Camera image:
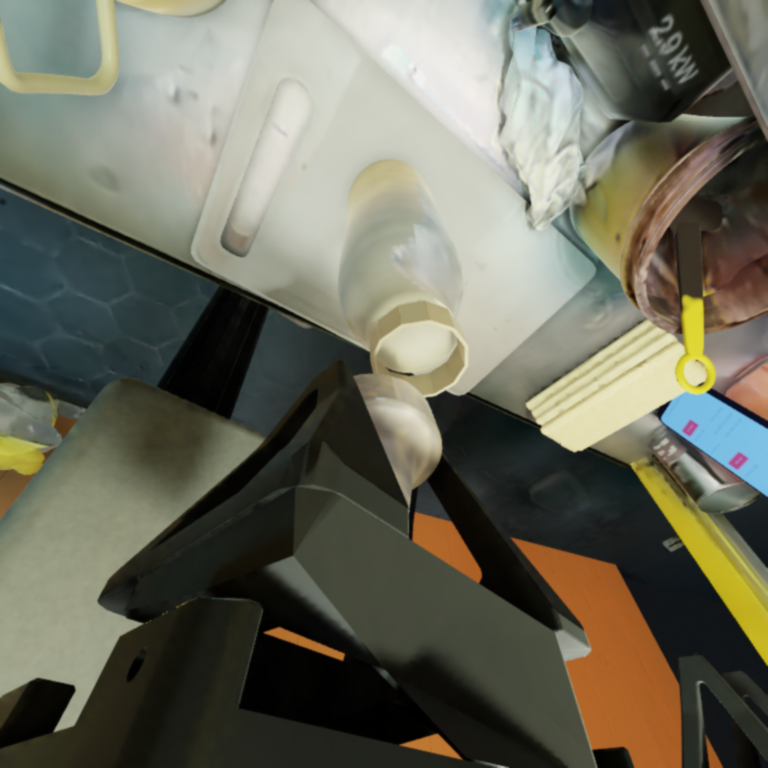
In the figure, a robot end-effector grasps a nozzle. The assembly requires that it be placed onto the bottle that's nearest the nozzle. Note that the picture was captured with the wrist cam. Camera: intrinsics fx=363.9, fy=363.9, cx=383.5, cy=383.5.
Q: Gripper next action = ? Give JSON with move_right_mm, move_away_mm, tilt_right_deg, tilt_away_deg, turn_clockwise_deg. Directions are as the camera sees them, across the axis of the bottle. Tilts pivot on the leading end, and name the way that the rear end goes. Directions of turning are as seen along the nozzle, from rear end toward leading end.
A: {"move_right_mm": 20.6, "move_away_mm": -7.0, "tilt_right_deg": -3, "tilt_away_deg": 9, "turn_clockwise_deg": 0}
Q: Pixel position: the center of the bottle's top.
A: (420, 363)
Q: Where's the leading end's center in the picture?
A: (372, 423)
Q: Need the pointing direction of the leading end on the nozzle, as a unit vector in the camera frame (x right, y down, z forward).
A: [-0.09, -0.52, 0.85]
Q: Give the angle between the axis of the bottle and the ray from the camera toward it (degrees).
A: 39°
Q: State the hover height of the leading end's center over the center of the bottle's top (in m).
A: 0.0222 m
